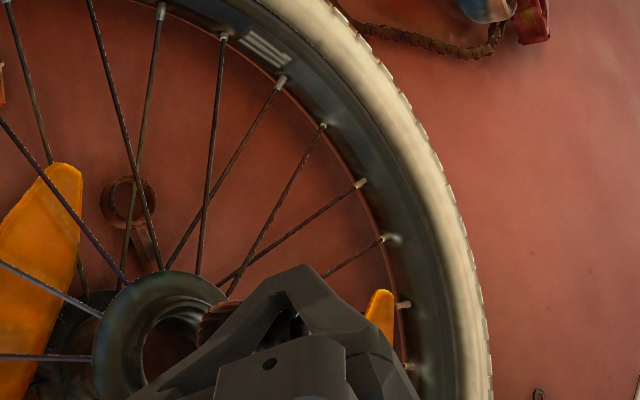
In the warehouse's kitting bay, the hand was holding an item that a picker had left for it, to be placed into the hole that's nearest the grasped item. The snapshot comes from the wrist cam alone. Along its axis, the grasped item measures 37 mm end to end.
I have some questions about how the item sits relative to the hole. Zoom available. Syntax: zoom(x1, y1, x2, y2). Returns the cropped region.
zoom(30, 50, 380, 400)
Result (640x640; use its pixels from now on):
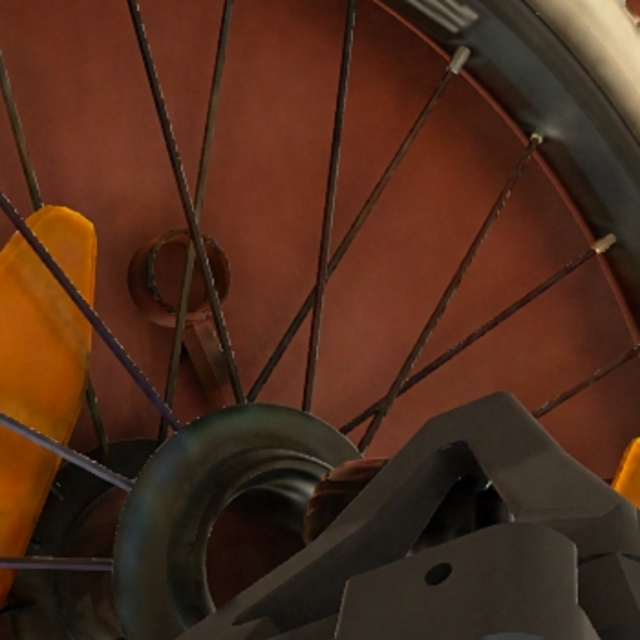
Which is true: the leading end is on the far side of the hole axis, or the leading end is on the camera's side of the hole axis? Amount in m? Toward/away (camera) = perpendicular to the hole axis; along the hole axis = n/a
camera's side, 0.0074 m
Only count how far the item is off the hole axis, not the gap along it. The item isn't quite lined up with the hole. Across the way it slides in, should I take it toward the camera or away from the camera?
away
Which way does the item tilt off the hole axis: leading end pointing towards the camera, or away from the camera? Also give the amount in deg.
towards, 16°
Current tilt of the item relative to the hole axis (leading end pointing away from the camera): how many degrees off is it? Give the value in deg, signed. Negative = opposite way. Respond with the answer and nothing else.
-16
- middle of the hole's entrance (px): (292, 560)
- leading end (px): (346, 536)
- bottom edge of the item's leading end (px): (352, 609)
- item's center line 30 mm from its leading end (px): (499, 518)
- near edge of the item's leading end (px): (297, 541)
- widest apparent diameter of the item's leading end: 144 px
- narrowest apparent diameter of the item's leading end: 94 px
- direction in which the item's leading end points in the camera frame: [-0.83, 0.19, 0.52]
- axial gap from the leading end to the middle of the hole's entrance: 0.0289 m
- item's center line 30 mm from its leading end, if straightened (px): (461, 523)
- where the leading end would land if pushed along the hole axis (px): (255, 547)
